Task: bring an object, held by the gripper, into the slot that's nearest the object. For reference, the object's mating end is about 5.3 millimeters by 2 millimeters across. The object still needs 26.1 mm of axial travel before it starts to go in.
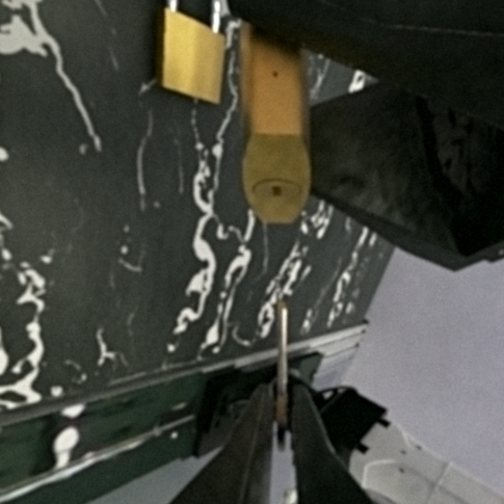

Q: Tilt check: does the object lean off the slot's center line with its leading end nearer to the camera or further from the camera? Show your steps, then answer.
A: If it were straight, the object would be seen about 84° from end-on
It's seen about 89° from end-on
Its rear end leans 89 - 84 = 5° further from the camera, so its leading end points nearer to the camera
Answer: Nearer

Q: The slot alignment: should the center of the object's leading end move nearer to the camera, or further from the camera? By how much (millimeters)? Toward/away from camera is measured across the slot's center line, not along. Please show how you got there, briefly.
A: Leading end at (281, 302), slot at (277, 191)
Gap along the axis ≈ 26.1 mm
Pushed straight in, it lands at (280, 201)
Its miss has a component of 10.6 px further from the camera
Scale that way ≈ 1.58 px/mm
Offset = 10.6 / 1.58 = 6.7 mm
Answer: 6.7 mm nearer
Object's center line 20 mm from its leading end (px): (281, 375)
